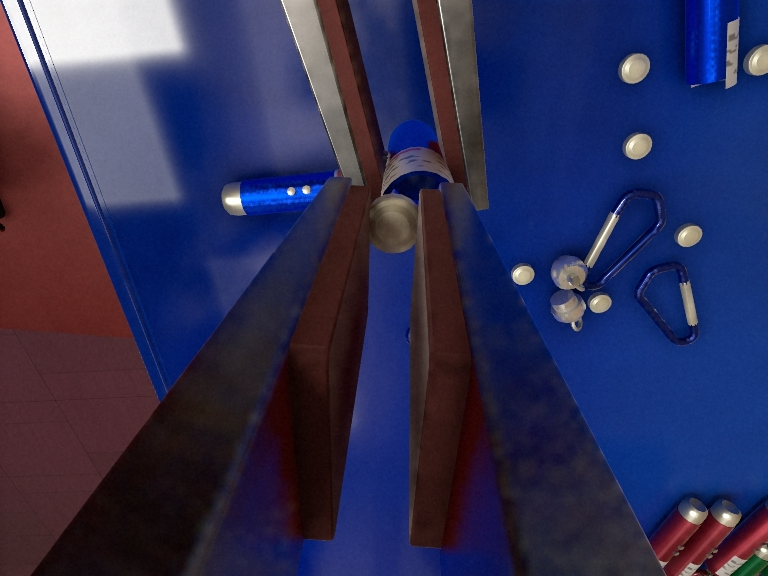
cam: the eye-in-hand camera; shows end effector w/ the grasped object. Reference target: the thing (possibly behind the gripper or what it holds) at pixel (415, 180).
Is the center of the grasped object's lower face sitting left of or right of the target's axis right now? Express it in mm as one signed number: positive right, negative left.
-4
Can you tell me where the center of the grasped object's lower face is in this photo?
[393, 220]
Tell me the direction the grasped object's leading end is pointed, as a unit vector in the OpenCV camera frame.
[0.05, -0.44, 0.90]
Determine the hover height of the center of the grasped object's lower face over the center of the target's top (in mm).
23
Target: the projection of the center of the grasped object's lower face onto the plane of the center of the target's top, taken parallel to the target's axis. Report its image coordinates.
[396, 178]
